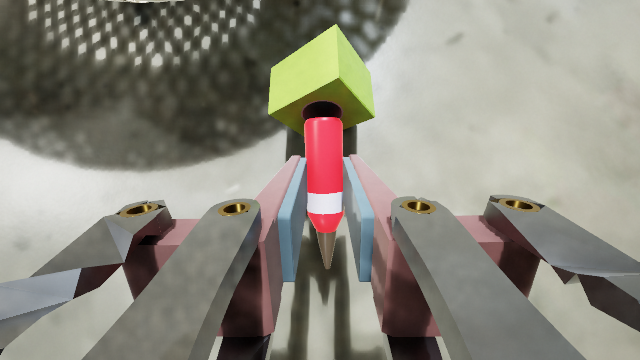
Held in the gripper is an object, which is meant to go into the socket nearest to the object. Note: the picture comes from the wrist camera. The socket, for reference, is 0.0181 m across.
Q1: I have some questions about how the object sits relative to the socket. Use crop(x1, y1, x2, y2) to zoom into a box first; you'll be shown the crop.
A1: crop(240, 70, 420, 250)
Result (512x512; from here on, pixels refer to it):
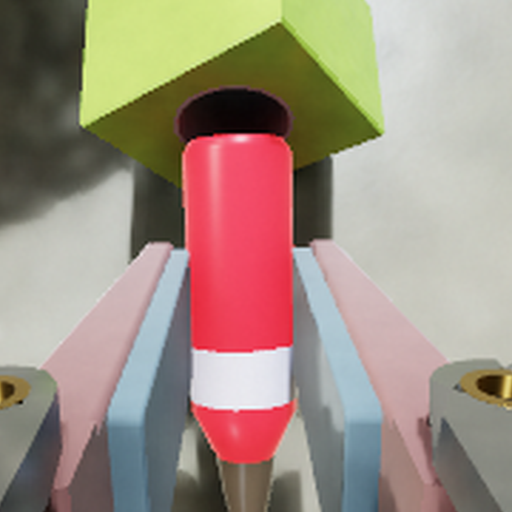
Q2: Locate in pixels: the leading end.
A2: (236, 140)
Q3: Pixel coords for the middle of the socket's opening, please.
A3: (233, 125)
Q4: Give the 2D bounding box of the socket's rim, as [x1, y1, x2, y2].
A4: [178, 88, 289, 156]
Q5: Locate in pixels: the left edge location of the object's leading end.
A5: (183, 142)
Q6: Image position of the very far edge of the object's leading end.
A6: (236, 147)
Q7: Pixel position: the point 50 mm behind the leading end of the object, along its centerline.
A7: (245, 441)
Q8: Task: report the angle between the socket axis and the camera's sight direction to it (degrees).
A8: 54°
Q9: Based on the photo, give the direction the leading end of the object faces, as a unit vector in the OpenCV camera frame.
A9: [-0.03, -0.99, -0.13]
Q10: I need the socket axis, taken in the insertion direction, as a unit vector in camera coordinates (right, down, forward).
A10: [-0.02, -0.94, 0.34]
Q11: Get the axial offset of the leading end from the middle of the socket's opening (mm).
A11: 3.4 mm
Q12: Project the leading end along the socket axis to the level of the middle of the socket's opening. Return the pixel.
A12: (235, 123)
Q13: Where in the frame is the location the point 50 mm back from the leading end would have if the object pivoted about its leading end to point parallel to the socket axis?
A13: (244, 455)
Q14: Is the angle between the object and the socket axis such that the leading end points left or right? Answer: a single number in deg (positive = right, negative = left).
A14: 0
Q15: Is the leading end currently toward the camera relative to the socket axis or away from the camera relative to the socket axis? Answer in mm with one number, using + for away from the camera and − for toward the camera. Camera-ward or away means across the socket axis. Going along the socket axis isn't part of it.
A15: -0.6
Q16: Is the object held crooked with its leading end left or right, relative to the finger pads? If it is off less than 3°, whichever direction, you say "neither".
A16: neither
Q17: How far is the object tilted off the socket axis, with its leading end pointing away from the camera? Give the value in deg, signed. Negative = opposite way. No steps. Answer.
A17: -27
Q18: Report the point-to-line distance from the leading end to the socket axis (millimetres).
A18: 0.7 mm
